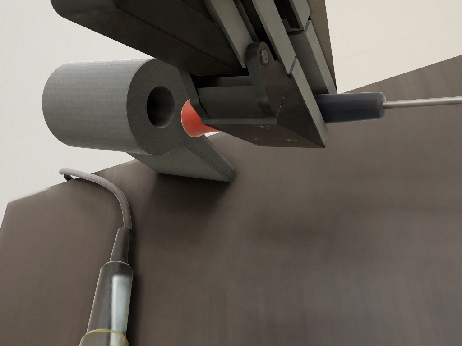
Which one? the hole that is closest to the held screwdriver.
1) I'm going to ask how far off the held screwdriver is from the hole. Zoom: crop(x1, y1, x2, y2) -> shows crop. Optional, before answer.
crop(110, 60, 230, 180)
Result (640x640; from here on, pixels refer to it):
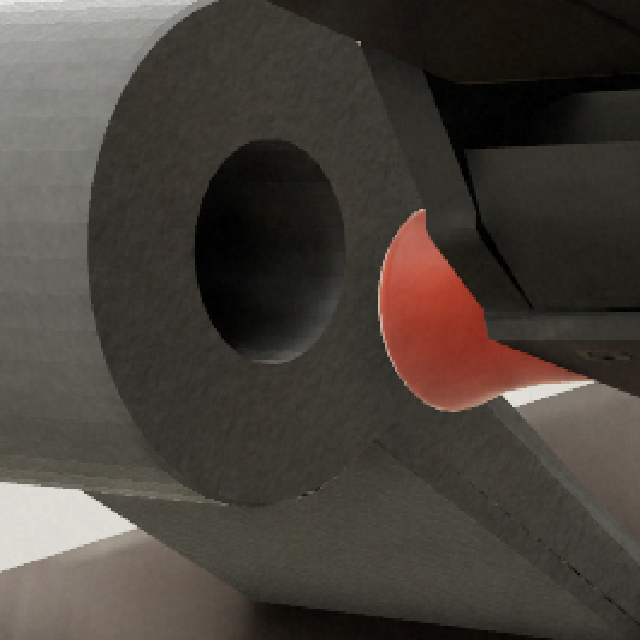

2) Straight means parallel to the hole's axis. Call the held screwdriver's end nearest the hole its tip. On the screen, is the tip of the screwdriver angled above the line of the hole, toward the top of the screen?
No

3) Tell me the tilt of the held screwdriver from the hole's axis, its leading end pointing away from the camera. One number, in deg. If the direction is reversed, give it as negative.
0.4

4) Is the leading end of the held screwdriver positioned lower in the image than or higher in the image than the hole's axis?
lower

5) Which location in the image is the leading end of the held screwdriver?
(440, 308)

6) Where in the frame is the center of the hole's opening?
(272, 252)

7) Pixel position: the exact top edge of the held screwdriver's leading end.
(436, 204)

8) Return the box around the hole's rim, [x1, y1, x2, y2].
[194, 138, 345, 363]

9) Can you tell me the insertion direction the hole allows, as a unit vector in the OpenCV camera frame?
[-0.83, -0.10, 0.55]

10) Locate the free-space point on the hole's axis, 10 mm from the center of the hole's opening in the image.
(366, 254)

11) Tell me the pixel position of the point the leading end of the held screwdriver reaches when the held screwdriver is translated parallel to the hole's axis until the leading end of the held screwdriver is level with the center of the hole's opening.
(267, 301)

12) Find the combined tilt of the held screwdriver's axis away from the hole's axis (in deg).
4.8
